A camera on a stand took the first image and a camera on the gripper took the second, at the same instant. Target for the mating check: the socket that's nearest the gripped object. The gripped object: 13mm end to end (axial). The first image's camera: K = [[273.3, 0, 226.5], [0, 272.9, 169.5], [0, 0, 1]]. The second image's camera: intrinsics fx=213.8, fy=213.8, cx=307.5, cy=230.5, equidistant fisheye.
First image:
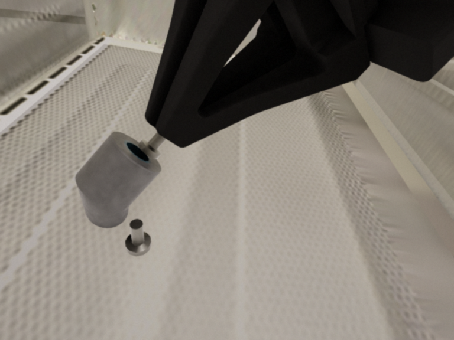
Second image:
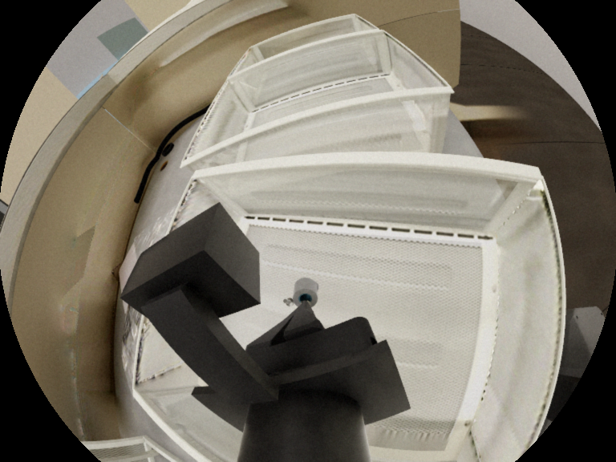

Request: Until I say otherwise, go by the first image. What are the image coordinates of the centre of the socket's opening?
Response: [138, 151]

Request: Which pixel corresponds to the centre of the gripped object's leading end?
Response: [147, 151]

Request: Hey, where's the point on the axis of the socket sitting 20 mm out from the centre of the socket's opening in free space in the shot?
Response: [172, 112]

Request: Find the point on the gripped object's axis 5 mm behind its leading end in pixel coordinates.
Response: [155, 141]

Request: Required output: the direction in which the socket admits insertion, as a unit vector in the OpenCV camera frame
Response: [-0.69, 0.71, 0.13]

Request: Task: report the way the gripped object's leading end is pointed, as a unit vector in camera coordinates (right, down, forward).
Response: [-0.68, 0.72, 0.14]

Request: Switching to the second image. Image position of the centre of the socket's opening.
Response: [305, 299]

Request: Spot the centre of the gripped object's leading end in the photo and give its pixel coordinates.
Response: [305, 302]

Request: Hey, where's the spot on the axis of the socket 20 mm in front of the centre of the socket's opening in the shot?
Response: [305, 312]

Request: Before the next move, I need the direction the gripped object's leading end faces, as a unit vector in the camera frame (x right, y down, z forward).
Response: [0.00, -0.25, 0.97]

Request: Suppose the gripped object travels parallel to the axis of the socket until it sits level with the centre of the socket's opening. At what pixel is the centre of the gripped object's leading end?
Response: [305, 301]

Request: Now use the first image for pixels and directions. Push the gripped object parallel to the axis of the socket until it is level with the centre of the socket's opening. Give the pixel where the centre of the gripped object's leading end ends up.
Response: [143, 155]

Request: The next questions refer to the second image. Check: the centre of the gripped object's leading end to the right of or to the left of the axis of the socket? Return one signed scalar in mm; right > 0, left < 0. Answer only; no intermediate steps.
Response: 1
